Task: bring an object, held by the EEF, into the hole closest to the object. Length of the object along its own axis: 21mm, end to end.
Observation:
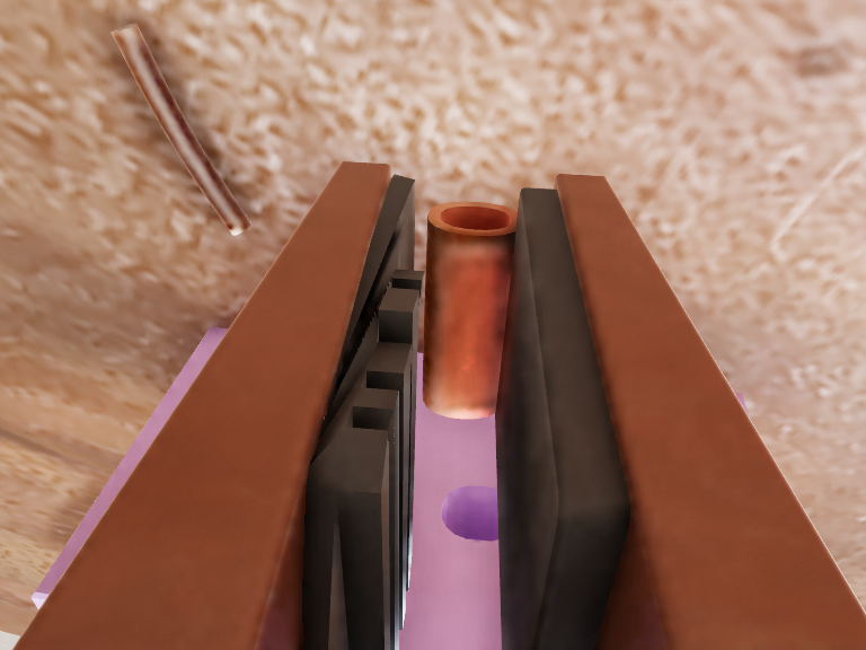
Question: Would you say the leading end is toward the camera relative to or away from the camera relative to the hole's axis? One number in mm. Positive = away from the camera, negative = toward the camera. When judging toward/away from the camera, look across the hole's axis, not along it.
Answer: -5.0

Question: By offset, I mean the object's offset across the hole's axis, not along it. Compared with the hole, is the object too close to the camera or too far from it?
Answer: Too close

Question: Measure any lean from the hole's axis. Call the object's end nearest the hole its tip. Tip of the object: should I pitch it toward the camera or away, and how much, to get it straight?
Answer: Away, 5°

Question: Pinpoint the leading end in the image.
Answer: (462, 397)

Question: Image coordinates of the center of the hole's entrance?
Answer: (480, 512)

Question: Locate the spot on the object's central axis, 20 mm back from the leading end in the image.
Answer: (474, 224)

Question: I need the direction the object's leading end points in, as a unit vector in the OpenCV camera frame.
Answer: [-0.03, 0.83, 0.55]

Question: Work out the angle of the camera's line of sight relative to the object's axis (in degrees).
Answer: 51°

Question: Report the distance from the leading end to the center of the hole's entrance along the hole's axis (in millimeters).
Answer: 25.7 mm

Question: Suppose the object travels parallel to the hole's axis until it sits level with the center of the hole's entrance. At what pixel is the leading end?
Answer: (451, 541)

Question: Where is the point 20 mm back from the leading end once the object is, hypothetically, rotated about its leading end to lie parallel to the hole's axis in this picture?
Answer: (475, 232)

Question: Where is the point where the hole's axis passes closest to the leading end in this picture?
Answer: (496, 368)
